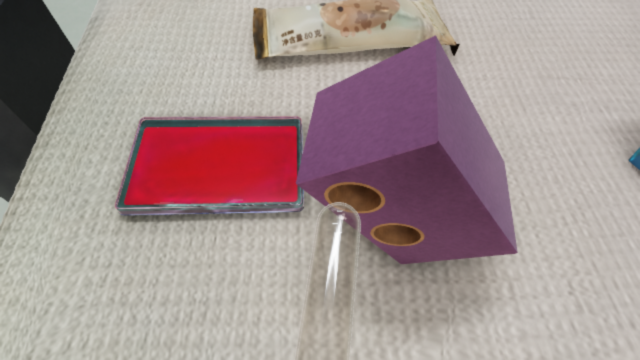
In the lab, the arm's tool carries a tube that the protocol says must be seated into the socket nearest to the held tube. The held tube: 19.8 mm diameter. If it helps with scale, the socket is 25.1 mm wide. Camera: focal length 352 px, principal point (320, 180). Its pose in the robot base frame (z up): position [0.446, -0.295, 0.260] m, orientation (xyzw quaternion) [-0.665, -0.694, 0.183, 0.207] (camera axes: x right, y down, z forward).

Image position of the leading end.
(341, 205)
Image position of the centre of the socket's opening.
(354, 198)
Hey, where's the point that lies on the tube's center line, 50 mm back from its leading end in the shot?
(327, 317)
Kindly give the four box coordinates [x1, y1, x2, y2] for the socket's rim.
[328, 184, 381, 211]
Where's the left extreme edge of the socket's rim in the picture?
(328, 195)
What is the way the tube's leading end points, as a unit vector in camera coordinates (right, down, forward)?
[0.14, -0.83, 0.54]
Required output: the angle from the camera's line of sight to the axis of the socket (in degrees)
60°
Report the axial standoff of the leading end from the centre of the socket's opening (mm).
5.4 mm
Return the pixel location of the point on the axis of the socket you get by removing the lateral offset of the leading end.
(353, 208)
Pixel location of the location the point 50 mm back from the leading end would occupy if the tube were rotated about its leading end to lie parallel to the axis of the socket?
(324, 317)
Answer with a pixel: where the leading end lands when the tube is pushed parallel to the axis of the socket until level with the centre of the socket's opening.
(342, 195)
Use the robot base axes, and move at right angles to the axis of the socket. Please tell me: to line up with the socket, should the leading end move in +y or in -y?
+y
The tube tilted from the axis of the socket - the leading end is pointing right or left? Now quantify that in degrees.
left, 1°
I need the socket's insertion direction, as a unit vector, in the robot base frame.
[-0.99, 0.13, 0.00]
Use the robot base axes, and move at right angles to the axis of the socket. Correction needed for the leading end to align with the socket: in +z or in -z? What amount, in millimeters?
-z, 1.5 mm
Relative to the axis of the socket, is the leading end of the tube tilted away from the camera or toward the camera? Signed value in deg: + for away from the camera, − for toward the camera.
0
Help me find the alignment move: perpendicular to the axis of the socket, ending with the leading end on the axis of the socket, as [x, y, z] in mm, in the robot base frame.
[0.8, 5.8, -1.5]
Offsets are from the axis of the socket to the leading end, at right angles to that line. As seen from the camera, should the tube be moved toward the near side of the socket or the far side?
far
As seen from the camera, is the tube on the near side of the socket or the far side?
near
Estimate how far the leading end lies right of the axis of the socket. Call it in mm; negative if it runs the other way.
-5.8
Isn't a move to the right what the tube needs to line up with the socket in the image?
Yes
